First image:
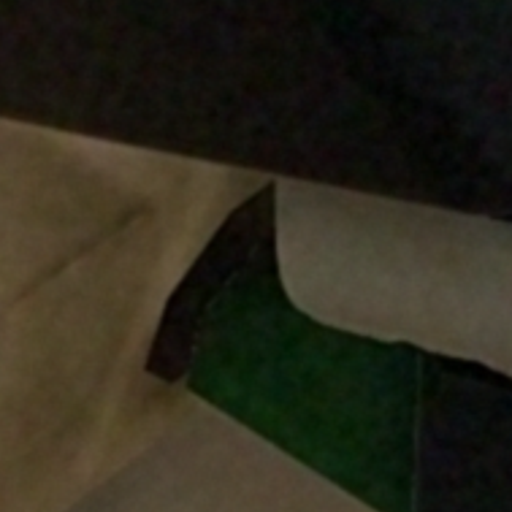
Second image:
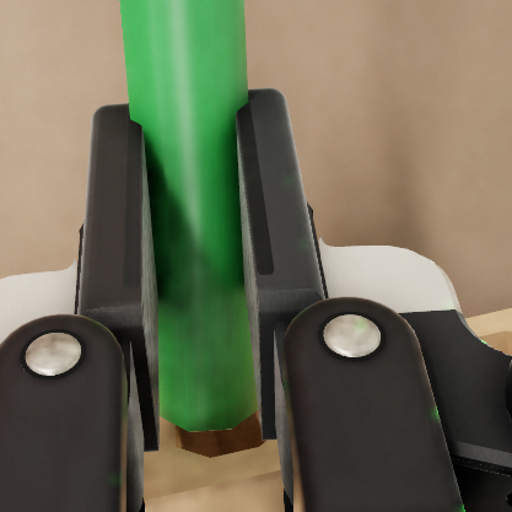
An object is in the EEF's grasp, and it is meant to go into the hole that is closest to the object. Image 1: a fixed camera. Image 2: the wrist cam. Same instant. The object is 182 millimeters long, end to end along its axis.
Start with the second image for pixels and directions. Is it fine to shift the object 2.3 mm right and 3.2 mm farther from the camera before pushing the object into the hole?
No. That move goes the wrong way. Swing the object's tail end 9° left and 8° farther from the camera, pivoting on its leading end. Move the object 2.3 mm right and 3.2 mm closer to the camera. Then guide it straight in.
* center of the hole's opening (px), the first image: [230, 278]
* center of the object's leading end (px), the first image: [270, 310]
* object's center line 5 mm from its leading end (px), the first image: [329, 345]
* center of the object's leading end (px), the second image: [207, 400]
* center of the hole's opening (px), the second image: [231, 421]
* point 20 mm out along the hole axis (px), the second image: [195, 285]
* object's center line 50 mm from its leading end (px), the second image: [184, 44]
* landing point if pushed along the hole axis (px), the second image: [211, 414]
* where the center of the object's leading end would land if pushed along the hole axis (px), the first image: [241, 295]

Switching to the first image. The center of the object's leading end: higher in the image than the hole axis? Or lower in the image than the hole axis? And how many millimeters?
lower, 0.5 mm
